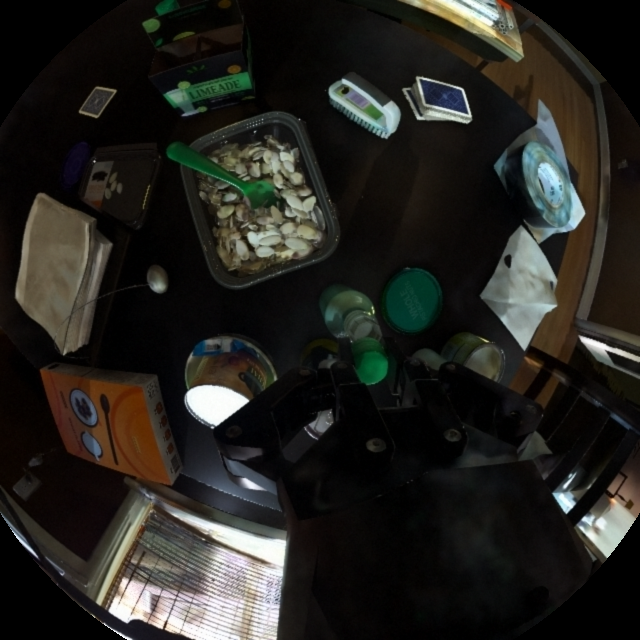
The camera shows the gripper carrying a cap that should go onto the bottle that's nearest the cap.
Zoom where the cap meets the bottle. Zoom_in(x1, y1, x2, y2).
zoom_in(310, 290, 430, 410)
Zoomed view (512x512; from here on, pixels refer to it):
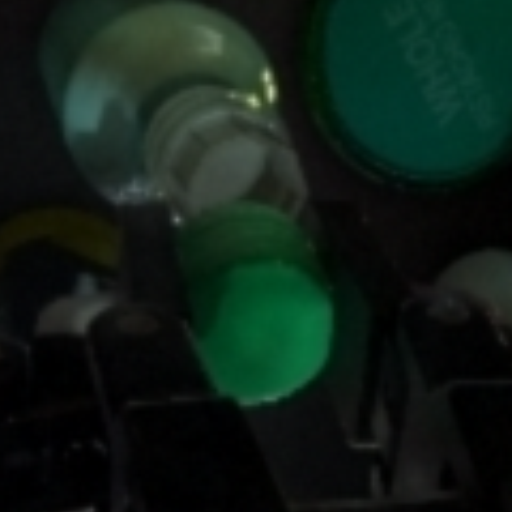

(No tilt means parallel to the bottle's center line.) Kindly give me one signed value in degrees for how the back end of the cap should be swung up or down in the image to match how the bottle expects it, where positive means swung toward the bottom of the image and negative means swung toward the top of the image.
-7°

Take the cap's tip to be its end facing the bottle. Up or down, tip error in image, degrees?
Up 7°

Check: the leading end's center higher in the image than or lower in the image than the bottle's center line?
lower

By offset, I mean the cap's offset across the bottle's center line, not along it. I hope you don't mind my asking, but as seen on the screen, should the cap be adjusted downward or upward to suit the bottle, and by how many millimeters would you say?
Upward, 11.6 mm

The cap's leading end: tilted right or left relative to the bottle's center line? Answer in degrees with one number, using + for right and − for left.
5

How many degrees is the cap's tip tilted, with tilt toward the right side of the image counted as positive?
5°

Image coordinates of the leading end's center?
[237, 273]

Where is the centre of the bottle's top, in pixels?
[247, 193]

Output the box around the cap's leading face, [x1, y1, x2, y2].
[160, 201, 312, 340]

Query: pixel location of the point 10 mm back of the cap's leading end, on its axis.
[246, 302]

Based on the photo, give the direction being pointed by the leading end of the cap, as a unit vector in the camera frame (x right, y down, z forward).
[0.02, -0.32, 0.95]

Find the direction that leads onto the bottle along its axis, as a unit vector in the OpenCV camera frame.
[-0.06, -0.21, 0.98]

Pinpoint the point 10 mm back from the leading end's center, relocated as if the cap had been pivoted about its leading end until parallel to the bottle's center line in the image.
[252, 295]

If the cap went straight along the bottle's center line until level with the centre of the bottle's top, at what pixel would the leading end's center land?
[230, 263]

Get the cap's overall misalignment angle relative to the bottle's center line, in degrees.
8
